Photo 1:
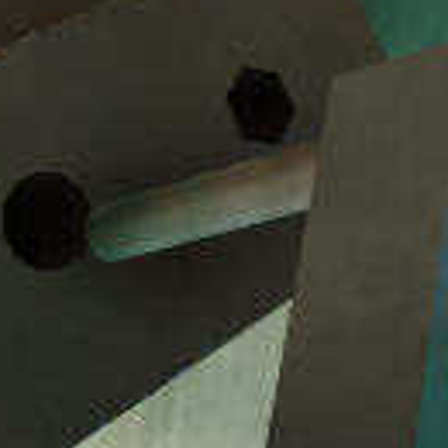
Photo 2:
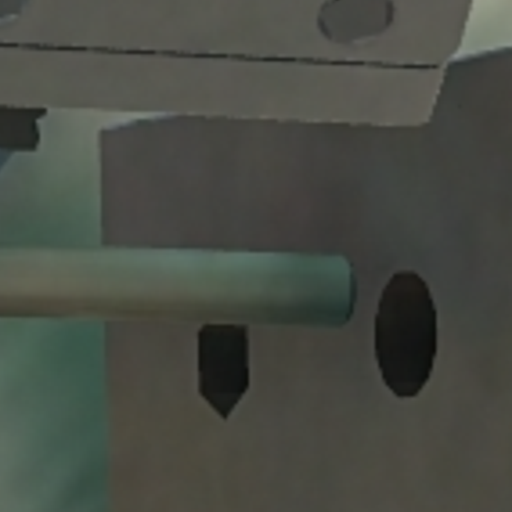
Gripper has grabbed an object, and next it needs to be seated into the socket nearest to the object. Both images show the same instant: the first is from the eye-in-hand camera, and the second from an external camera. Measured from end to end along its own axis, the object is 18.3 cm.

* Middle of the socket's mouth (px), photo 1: (48, 221)
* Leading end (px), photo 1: (103, 234)
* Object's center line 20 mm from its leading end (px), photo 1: (236, 196)
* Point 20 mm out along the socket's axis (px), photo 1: (144, 192)
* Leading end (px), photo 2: (348, 292)
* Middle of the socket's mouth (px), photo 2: (405, 334)
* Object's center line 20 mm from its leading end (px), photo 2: (123, 284)
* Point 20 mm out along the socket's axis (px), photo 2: (199, 332)
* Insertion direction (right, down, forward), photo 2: [0.84, -0.02, 0.54]
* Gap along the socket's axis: 3.7 mm
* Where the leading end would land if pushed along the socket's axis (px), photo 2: (386, 292)
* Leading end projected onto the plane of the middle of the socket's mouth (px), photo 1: (86, 239)

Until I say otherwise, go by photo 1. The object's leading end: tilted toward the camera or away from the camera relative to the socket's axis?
Toward

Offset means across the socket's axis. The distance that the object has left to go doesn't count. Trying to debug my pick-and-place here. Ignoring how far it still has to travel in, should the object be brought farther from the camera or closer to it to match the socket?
Closer

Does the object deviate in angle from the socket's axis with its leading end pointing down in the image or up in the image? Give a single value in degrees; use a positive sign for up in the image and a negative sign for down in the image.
0

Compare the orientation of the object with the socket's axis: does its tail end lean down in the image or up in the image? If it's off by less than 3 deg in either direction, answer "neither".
neither

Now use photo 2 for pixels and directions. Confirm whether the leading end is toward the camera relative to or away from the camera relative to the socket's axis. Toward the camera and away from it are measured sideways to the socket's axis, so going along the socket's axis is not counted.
Away
